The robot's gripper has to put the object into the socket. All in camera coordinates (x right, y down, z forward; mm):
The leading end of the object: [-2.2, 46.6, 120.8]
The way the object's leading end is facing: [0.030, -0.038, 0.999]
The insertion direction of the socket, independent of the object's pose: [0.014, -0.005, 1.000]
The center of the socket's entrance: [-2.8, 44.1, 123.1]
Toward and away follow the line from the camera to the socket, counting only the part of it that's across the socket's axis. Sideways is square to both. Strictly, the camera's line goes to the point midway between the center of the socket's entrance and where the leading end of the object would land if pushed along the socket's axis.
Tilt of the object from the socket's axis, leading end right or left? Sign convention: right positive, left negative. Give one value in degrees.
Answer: +1
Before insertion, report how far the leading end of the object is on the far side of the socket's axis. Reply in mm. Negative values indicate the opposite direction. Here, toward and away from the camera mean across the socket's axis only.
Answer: +2
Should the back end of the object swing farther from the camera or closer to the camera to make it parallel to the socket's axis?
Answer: closer
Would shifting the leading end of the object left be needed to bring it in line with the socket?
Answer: yes
